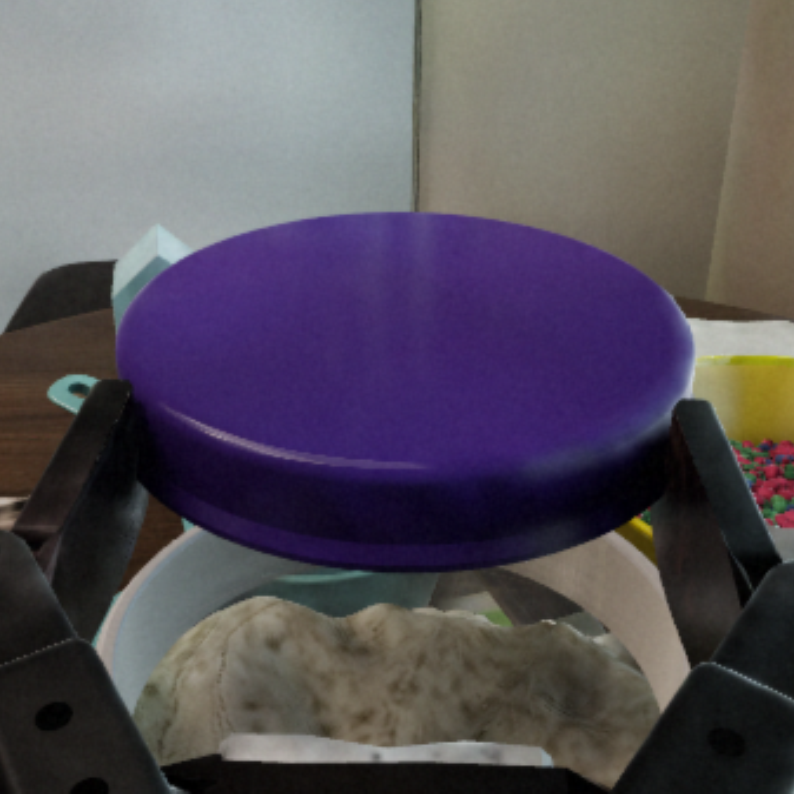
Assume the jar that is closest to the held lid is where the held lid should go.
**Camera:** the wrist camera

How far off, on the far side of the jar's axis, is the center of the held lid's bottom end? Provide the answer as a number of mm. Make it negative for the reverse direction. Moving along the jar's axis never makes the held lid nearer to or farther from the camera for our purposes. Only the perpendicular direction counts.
31.7

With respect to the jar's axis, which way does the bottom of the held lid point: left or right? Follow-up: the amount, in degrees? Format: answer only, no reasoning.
0°

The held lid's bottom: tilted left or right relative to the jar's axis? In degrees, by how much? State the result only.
0°

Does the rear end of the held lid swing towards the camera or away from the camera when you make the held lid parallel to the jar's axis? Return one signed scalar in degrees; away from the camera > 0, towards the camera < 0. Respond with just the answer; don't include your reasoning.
4

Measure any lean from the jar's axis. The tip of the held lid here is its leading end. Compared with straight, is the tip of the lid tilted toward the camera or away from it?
The tip is tilted 4° away from the camera.
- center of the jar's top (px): [399, 618]
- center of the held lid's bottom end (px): [404, 388]
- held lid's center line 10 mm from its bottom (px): [404, 334]
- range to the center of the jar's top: 15.9 cm
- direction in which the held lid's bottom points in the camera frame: [-0.01, 0.87, 0.49]
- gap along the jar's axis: 22.5 mm
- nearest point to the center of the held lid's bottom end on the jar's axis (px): [402, 488]
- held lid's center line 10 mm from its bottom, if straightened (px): [405, 333]
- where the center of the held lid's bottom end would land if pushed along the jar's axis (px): [401, 502]
